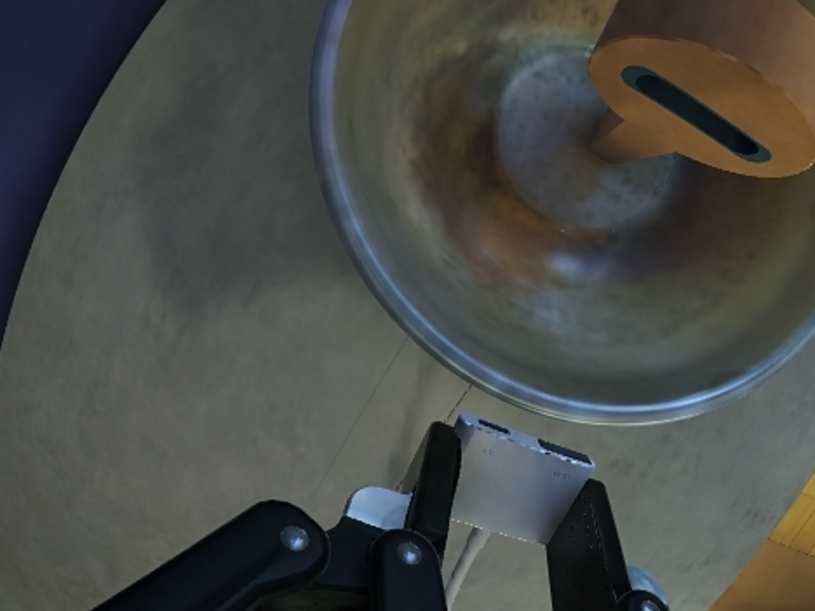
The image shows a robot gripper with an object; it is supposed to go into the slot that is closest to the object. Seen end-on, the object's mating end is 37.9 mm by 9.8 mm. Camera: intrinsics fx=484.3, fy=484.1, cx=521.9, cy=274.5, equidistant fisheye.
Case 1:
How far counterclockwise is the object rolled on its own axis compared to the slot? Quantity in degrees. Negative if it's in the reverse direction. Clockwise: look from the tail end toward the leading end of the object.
-1.1
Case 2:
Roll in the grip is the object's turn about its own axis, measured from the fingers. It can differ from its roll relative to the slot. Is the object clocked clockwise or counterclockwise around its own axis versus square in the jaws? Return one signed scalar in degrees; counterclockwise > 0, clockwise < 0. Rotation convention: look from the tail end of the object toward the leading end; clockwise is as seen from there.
-2.1
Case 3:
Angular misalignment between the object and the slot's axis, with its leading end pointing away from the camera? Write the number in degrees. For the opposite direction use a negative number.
0.8
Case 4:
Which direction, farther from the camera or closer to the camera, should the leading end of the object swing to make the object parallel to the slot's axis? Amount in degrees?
0.8° closer
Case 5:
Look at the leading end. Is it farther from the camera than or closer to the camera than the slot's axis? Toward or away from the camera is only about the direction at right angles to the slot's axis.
Closer
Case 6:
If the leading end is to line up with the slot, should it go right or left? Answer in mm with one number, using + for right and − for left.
4
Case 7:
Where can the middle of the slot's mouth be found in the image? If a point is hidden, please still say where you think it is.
(699, 116)
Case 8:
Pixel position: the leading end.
(531, 438)
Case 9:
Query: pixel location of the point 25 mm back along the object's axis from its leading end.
(489, 518)
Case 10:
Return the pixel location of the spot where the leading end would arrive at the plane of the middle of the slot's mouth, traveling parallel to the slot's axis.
(689, 98)
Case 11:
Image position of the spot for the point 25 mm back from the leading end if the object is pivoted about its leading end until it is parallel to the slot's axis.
(489, 517)
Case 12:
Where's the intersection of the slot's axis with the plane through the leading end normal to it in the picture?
(550, 438)
